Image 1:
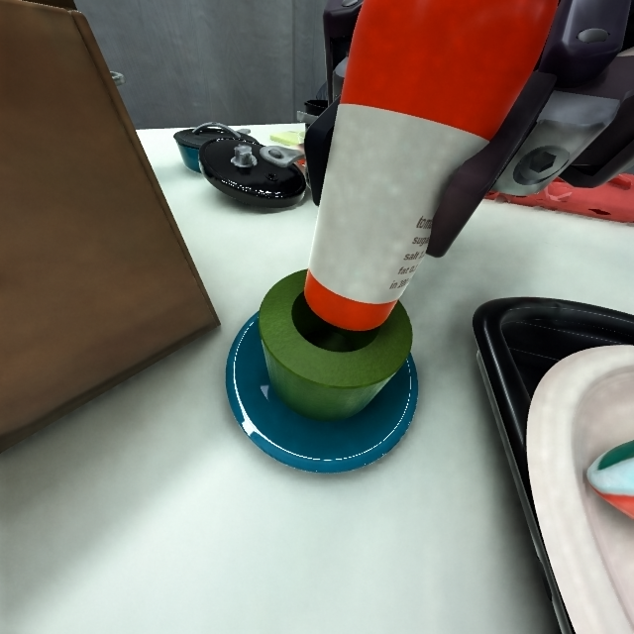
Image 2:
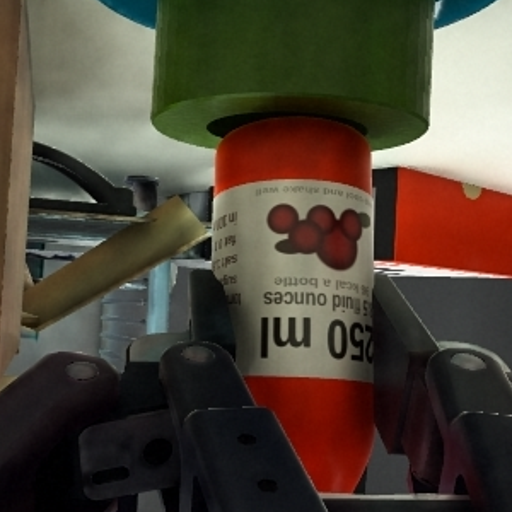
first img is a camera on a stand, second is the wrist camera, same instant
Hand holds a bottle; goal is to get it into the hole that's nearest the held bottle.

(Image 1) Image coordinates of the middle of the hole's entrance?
(336, 312)
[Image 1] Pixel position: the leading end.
(344, 303)
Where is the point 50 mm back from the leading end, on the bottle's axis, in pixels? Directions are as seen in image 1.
(404, 142)
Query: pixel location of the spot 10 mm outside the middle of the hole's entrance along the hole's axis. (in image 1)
(340, 294)
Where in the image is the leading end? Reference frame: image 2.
(292, 140)
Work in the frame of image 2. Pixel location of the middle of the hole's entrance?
(285, 131)
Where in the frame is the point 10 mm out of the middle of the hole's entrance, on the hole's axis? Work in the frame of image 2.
(283, 175)
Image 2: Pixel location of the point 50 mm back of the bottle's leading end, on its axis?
(290, 368)
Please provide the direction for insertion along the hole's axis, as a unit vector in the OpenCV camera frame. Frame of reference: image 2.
[0.06, -1.00, 0.03]
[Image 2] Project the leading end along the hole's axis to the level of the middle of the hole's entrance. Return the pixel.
(292, 127)
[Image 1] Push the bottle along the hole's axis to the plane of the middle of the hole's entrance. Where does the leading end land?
(343, 308)
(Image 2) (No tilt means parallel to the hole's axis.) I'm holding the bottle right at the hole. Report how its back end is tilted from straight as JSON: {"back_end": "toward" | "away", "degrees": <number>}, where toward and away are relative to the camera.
{"back_end": "toward", "degrees": 10}
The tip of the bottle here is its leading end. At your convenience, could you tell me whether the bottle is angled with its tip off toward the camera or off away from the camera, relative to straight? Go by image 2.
Away
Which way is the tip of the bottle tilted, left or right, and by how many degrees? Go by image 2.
Left, 2 degrees
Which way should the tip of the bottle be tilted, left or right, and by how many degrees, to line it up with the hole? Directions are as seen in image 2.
Right, 2 degrees
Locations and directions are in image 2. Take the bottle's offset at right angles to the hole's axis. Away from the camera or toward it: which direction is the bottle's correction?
Away from the camera.
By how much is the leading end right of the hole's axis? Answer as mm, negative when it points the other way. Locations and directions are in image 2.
1
